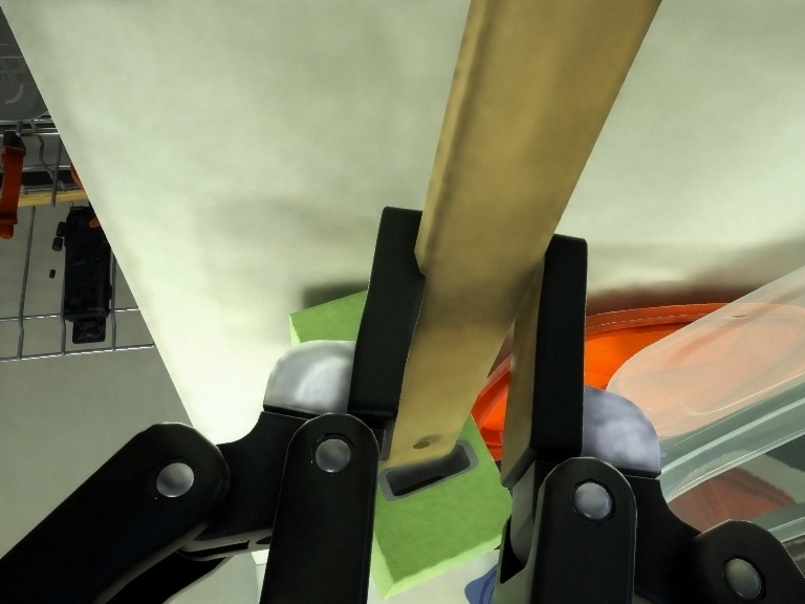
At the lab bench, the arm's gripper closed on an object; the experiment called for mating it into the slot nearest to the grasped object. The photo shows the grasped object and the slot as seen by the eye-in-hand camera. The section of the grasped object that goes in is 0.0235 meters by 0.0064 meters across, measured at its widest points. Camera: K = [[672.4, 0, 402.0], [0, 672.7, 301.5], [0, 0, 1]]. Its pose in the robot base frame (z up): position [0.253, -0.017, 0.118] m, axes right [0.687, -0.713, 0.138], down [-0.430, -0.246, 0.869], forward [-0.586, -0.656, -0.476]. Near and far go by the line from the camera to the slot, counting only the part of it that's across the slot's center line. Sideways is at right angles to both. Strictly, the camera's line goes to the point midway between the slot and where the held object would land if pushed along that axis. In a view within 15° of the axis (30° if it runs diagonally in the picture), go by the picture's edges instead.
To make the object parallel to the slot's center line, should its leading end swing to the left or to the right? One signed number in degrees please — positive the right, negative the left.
-1
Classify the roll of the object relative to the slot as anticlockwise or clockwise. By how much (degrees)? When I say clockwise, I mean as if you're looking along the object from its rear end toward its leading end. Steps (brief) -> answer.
Across its leading end, its midline runs from [371, 460] to [443, 448]
Matched to the slot, that would run from [373, 467] to [441, 441]
So it's rolled about 12° clockwise
So: clockwise, 12°
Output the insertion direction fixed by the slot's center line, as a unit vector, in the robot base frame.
[-0.79, -0.61, 0.00]
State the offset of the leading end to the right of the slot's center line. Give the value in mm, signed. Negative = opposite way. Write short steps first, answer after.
Leading end at [408, 454], slot at [428, 469]
Gap along the axis ≈ 12.9 mm
Pushed straight in, it lands at [403, 466]
Its miss has a component of 24.2 px to the left
Scale that way ≈ 3.38 px/mm
Offset = 24.2 / 3.38 = 7.2 mm
So: -7.2
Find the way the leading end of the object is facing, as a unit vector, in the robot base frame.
[-0.79, -0.61, 0.02]
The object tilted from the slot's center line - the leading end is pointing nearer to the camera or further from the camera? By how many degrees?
nearer, 1°
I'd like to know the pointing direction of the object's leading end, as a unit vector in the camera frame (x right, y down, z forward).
[-0.10, 0.51, 0.85]
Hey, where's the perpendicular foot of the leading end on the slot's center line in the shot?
[434, 456]
